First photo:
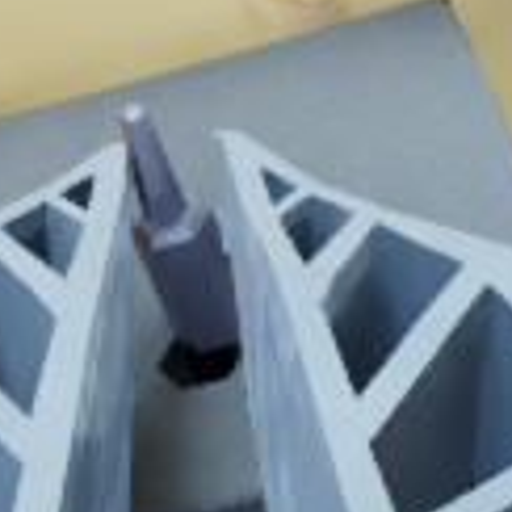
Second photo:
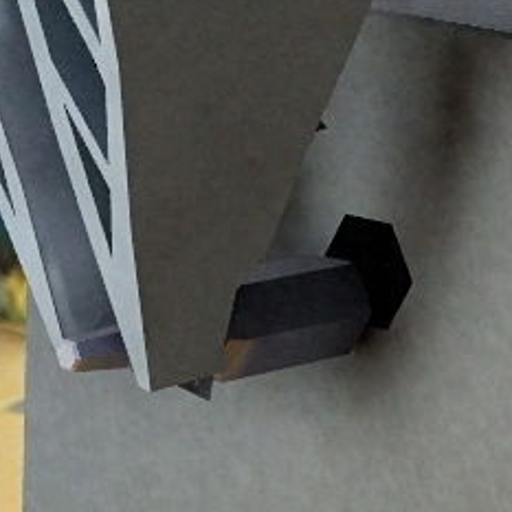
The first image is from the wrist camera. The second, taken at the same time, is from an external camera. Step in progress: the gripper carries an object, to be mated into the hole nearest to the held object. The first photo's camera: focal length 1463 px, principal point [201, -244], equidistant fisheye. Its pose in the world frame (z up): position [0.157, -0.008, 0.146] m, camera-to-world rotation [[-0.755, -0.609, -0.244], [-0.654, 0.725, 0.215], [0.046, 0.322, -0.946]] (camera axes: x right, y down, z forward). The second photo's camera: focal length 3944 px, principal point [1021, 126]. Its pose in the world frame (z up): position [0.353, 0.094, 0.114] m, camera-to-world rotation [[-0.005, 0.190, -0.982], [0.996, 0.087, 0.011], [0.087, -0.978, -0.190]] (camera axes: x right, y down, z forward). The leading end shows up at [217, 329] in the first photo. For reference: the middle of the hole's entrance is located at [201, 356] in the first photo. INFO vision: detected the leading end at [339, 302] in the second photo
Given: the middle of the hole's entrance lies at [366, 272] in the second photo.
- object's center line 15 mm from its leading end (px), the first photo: [162, 202]
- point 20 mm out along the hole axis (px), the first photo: [132, 179]
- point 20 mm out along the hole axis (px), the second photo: [146, 317]
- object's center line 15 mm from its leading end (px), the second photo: [181, 335]
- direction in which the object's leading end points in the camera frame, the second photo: [0.52, -0.10, 0.85]
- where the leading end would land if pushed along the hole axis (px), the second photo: [346, 300]
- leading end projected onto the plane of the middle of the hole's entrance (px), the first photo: [219, 334]
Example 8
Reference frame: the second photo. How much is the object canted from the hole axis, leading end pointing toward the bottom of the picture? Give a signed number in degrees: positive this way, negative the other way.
0
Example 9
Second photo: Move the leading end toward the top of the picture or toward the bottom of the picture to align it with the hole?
up
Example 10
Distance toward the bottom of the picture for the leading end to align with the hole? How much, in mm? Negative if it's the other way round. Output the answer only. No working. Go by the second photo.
-1.6
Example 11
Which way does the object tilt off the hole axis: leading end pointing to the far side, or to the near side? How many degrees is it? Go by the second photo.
2° to the far side
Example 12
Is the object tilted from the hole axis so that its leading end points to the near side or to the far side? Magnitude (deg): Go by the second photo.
2° to the far side
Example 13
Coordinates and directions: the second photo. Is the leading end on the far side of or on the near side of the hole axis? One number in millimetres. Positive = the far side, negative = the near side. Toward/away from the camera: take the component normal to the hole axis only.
2.4
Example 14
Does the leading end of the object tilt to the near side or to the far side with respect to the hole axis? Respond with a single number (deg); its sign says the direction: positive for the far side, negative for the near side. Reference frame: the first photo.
0
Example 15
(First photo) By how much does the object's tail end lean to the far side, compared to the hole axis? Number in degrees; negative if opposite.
0
